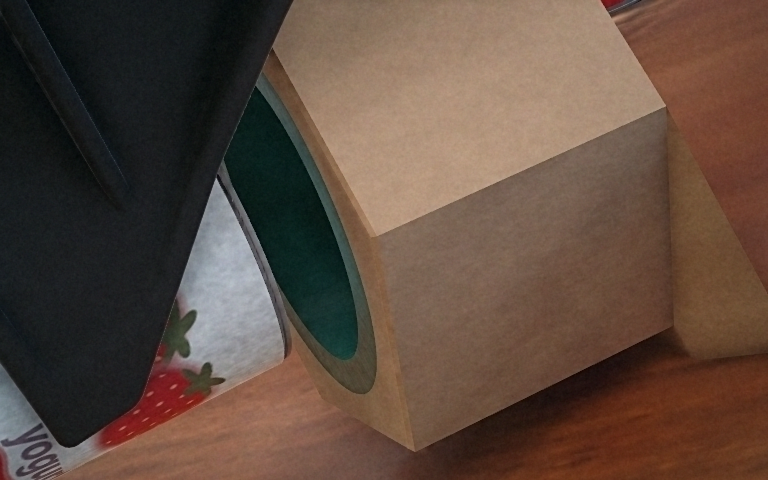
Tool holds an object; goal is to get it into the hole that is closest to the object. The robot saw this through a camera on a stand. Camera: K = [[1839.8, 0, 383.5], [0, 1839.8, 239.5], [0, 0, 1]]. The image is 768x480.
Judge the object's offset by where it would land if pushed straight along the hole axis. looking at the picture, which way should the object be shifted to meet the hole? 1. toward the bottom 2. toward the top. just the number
1

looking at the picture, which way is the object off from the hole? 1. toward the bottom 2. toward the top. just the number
2

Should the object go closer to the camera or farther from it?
Farther

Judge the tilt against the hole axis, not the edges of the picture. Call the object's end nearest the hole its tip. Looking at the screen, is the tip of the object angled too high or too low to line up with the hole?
Too high

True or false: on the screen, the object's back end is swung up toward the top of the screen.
False

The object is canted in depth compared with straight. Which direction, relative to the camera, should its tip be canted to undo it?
Away from the camera
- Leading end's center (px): (221, 220)
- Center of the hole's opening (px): (280, 211)
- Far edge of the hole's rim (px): (248, 225)
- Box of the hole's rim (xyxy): [209, 59, 358, 360]
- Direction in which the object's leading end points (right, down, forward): [0.87, -0.43, 0.23]
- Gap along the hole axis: 9.2 mm
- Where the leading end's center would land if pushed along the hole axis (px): (277, 196)
